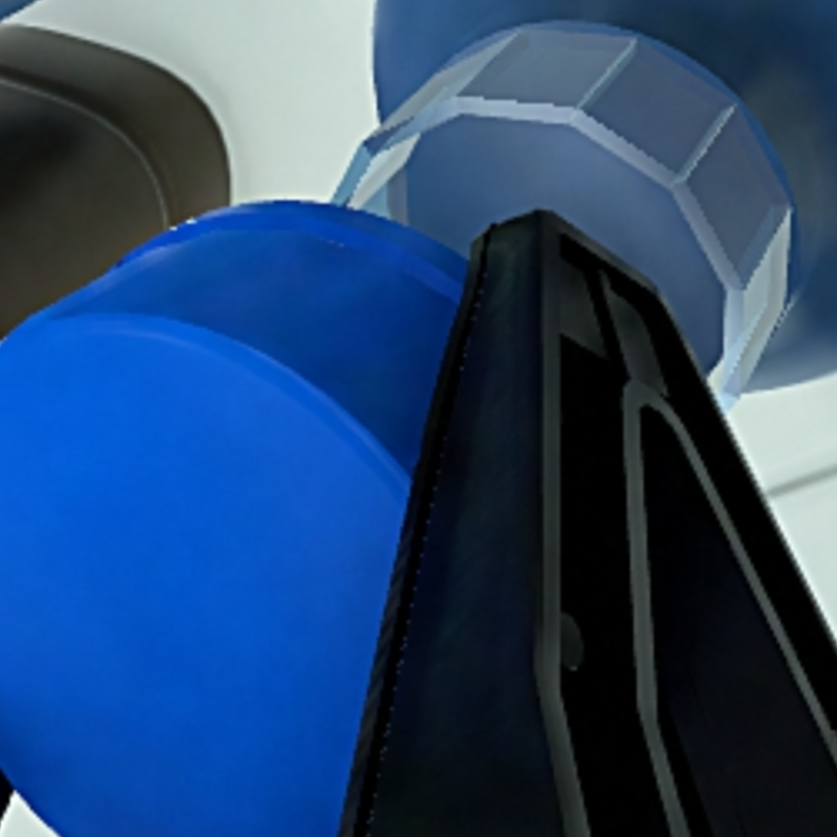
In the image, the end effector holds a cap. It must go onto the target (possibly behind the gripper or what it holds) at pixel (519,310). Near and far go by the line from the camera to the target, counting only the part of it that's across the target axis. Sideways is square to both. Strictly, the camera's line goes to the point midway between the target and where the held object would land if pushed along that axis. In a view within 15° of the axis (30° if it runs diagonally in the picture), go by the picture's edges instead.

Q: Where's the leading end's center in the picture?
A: (329, 513)

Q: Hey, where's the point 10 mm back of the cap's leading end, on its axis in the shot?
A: (253, 579)

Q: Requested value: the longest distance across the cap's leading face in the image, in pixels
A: 652

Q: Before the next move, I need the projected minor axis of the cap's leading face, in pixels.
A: 510

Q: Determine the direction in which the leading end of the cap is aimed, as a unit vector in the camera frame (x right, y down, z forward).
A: [0.48, -0.34, 0.81]

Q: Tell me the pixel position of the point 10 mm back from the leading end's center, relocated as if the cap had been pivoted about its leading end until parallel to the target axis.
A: (260, 601)

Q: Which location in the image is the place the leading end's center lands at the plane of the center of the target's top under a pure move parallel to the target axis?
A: (488, 311)

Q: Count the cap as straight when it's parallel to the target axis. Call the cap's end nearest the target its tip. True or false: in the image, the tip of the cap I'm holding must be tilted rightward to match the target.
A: False

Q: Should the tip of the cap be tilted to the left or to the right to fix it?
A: The tip should be tilted to the left.

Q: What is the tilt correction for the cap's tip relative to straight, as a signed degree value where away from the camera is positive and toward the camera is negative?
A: -6.0°

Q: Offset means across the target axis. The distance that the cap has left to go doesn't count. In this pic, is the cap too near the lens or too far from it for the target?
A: Too far

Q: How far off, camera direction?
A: 1.9 mm too far from the camera.
